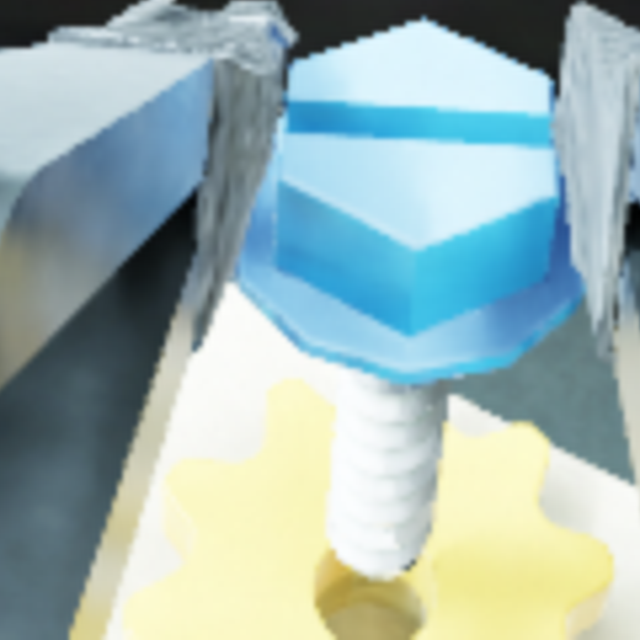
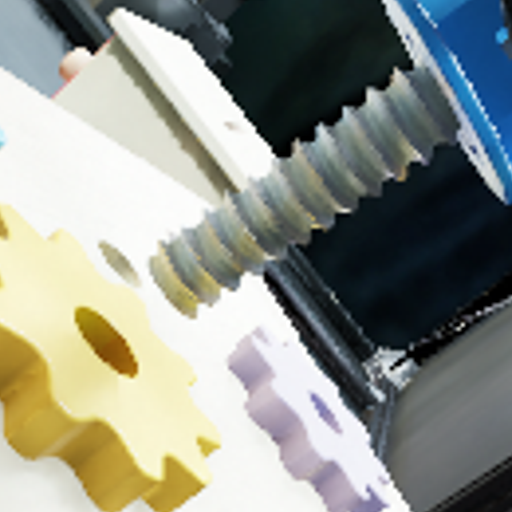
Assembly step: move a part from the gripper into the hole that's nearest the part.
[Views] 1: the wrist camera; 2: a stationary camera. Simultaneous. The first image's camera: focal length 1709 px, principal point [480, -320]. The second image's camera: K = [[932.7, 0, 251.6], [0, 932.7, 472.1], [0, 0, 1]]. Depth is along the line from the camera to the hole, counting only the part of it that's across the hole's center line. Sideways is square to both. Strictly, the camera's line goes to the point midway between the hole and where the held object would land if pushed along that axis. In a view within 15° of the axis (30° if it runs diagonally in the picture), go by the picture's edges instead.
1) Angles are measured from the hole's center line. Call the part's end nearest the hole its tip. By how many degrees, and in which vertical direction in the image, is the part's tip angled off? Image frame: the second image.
6° up
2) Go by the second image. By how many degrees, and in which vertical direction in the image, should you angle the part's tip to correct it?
6° down
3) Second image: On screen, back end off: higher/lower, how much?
Lower, 6°
